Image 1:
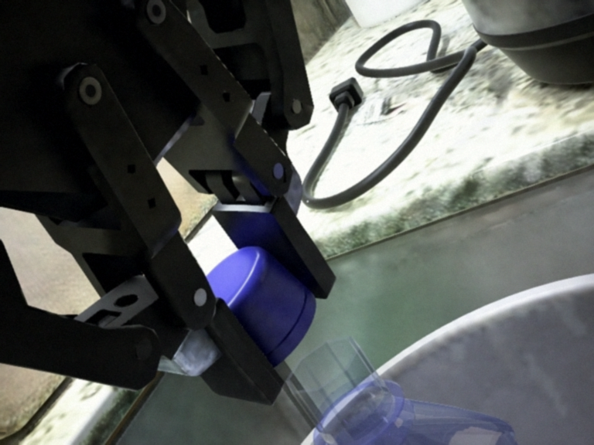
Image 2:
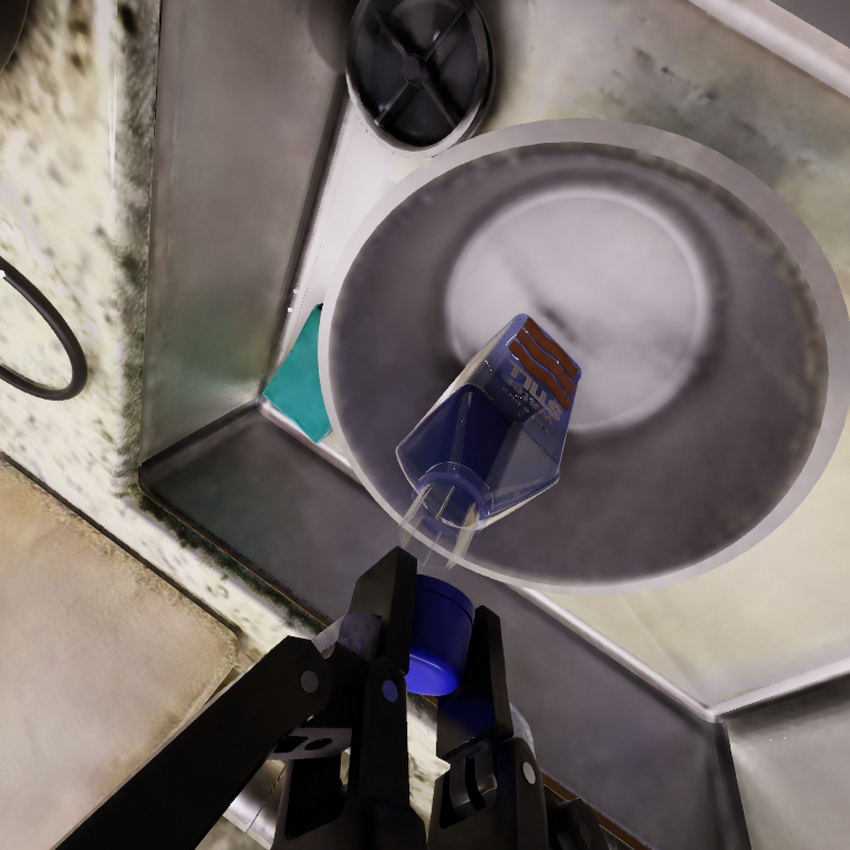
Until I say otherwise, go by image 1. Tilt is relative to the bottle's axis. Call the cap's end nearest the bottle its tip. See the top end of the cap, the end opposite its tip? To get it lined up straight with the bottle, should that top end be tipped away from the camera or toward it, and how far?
Away from the camera, 5 degrees.
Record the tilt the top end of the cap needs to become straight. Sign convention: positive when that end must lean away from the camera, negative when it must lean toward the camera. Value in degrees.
5°
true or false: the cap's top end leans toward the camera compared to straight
true
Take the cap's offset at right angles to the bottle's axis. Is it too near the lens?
Yes
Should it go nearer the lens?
No
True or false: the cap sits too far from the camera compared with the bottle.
False
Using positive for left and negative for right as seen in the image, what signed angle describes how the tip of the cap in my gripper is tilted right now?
-11°
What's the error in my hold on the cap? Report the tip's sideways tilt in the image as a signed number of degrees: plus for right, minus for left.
11°
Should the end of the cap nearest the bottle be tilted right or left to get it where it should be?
left
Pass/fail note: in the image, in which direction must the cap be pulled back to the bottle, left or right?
Right
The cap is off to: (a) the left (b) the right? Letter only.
a
